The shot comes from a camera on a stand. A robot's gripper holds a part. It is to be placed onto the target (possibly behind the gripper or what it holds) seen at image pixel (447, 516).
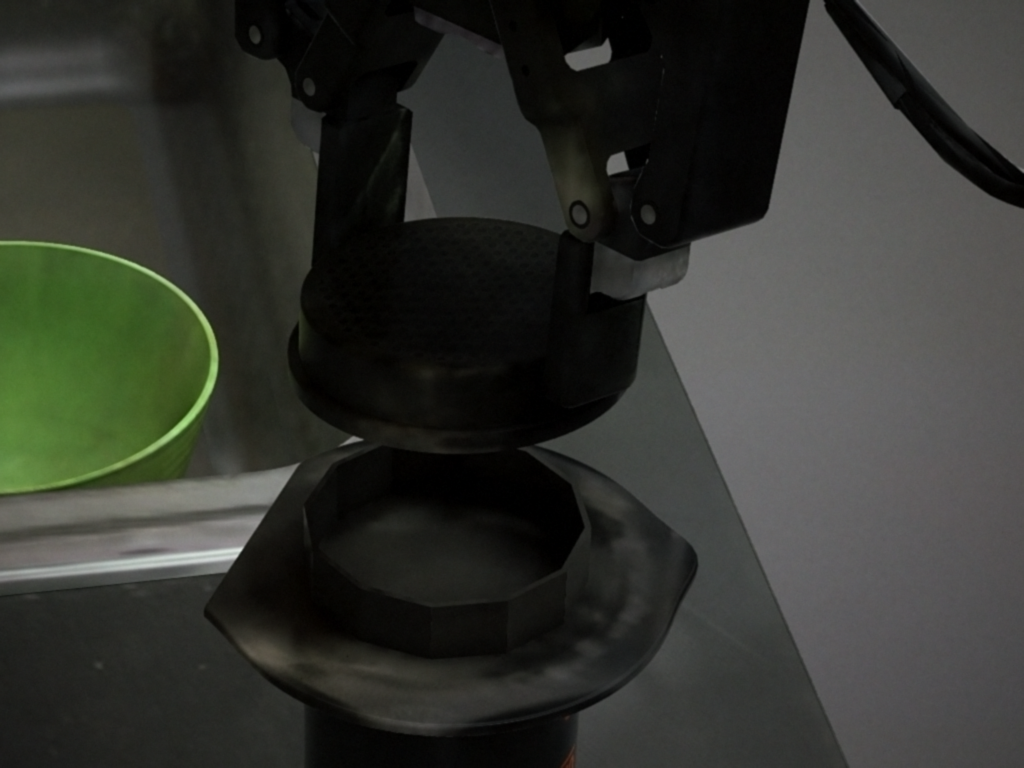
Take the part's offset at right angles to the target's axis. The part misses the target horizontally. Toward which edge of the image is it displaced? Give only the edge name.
right
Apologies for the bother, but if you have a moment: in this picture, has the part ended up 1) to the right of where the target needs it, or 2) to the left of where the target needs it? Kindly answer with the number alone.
1
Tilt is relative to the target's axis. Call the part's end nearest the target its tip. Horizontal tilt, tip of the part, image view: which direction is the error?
Right
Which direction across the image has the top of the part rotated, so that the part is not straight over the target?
Left
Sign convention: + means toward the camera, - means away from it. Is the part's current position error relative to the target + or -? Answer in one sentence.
The error is -.
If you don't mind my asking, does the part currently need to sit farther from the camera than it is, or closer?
closer
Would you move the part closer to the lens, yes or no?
Yes
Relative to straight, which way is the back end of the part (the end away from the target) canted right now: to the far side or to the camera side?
Far side
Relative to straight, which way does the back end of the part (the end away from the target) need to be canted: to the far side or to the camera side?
Camera side
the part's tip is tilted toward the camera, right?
yes
